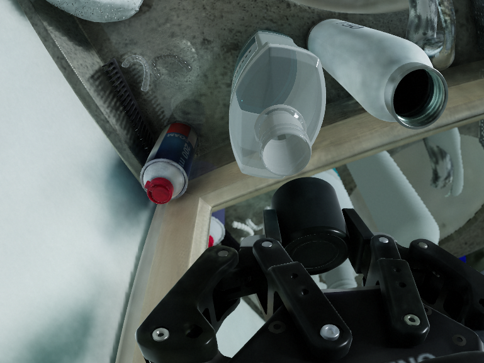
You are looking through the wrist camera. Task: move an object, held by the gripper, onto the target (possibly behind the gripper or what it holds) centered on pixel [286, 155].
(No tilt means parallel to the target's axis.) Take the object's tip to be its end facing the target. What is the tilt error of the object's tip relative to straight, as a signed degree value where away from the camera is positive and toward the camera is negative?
-4°

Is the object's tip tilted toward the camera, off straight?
Yes.

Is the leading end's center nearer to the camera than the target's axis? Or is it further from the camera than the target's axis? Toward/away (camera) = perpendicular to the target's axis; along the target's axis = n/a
further

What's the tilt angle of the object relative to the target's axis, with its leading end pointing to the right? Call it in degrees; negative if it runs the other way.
2

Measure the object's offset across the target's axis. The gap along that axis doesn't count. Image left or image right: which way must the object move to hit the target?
Image left

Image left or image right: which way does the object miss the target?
Image right
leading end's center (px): (304, 202)
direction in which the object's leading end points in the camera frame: [-0.05, -0.74, 0.68]
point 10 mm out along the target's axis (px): (288, 162)
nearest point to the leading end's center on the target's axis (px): (293, 182)
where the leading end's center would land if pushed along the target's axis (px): (296, 173)
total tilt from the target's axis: 5°
